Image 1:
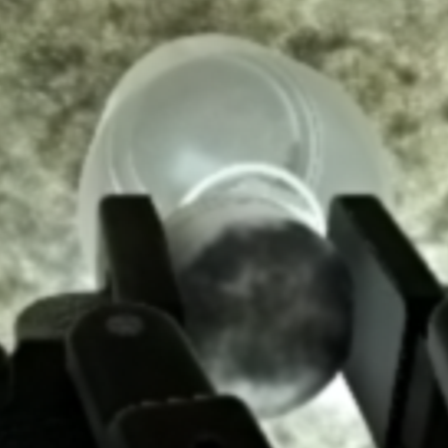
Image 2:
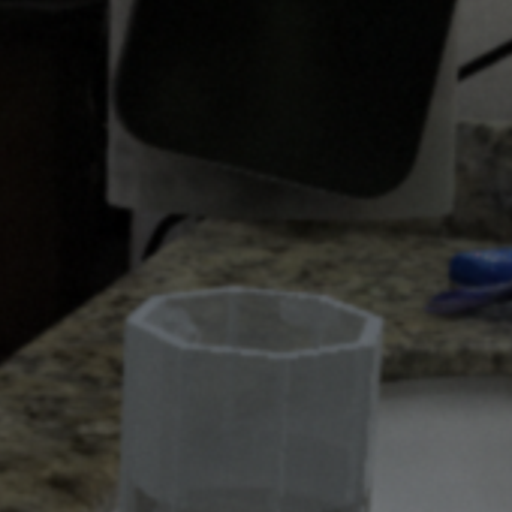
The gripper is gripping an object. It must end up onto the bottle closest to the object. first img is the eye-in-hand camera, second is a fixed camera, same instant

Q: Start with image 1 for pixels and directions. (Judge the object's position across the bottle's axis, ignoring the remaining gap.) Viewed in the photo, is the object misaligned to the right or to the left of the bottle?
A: Left

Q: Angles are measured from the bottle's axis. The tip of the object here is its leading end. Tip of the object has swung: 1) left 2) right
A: 1

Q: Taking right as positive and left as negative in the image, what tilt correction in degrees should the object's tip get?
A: 6.7°
